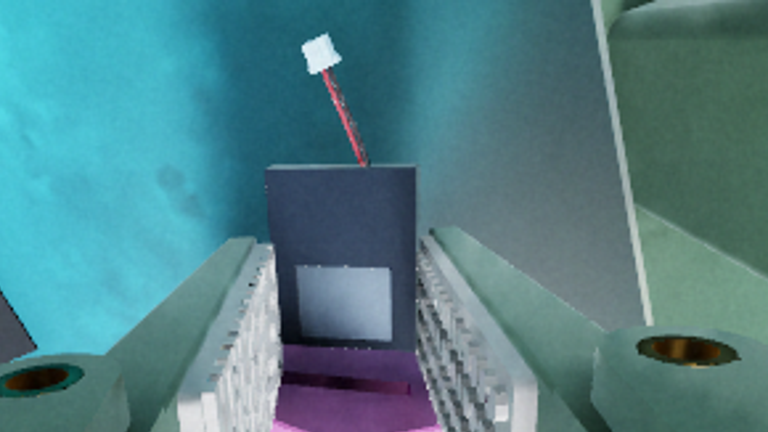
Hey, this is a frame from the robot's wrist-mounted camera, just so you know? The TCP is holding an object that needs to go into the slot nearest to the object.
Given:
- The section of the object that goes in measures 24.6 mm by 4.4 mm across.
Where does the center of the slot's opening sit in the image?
[340, 382]

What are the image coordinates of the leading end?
[348, 343]

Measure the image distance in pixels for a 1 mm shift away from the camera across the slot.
2.4

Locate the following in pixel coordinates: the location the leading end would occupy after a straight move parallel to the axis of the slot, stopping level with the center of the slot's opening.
[343, 382]

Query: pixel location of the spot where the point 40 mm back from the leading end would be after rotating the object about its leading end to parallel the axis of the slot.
[377, 102]

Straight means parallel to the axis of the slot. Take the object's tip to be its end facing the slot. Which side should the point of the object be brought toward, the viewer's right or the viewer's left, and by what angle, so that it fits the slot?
The viewer's left, 9°

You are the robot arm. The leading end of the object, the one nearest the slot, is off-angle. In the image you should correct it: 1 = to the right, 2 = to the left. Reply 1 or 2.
2

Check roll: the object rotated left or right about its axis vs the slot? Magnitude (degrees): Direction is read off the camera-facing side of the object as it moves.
left, 14 degrees

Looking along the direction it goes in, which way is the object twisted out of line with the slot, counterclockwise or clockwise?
It's twisted 14° clockwise out of line.

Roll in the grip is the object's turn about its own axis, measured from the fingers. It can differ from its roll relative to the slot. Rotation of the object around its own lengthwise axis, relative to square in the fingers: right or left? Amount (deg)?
left, 15 degrees

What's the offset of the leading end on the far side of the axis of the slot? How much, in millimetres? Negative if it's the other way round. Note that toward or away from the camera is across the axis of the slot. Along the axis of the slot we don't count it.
0
